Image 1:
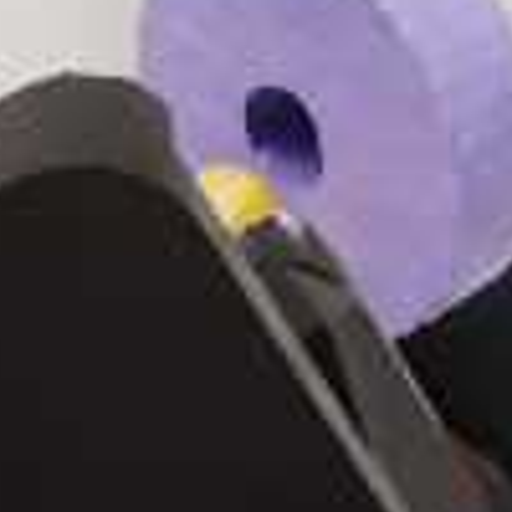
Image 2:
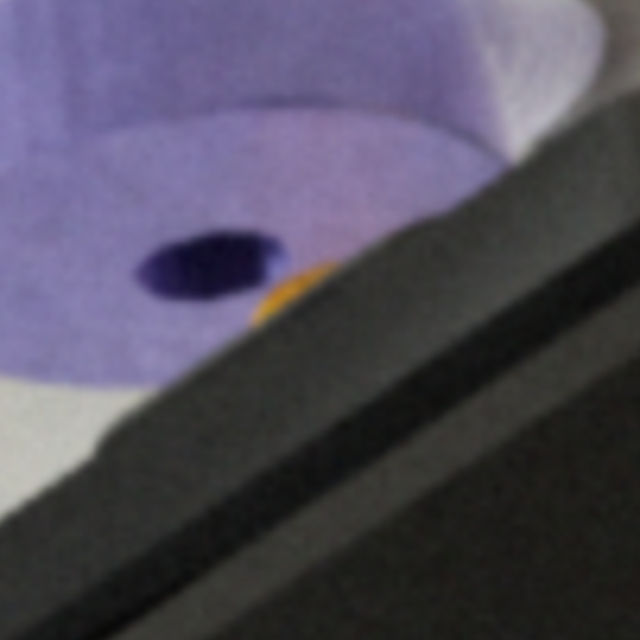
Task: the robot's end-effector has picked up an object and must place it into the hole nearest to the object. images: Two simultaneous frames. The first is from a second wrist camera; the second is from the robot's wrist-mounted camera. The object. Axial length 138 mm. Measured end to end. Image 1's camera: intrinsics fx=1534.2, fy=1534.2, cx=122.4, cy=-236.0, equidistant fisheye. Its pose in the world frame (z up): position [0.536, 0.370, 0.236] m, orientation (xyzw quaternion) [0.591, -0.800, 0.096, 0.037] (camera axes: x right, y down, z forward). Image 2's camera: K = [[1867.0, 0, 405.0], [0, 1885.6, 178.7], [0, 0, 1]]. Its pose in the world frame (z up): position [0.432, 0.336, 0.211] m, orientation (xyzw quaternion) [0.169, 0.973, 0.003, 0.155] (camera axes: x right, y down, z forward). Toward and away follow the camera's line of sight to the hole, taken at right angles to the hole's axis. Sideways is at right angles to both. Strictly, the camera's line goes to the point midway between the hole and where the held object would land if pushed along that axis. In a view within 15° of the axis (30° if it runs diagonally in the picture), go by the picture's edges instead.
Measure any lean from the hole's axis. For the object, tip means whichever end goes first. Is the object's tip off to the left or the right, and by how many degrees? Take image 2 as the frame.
The left, 16°
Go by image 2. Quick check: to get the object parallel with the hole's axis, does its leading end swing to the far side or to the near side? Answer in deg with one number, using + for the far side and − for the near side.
-1
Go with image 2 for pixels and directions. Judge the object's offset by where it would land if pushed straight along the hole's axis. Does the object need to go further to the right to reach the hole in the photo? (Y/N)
N
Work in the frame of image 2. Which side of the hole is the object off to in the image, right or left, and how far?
Right, 7.5 mm
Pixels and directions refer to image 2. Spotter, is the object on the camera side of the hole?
No
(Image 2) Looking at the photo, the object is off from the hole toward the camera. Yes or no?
No
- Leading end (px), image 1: (255, 196)
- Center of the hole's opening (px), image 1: (282, 138)
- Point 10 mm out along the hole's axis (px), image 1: (219, 169)
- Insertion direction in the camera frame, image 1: [0.78, -0.21, 0.59]
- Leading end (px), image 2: (306, 291)
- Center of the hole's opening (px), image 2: (214, 267)
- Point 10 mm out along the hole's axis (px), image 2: (229, 375)
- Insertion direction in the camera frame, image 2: [-0.17, -0.88, 0.44]
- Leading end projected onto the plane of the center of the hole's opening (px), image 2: (301, 260)
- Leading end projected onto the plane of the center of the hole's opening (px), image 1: (274, 186)
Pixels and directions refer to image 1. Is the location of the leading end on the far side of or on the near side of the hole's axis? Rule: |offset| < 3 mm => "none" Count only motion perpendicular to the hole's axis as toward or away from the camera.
Far side
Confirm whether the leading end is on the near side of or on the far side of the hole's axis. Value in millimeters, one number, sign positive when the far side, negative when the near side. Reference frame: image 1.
6.0
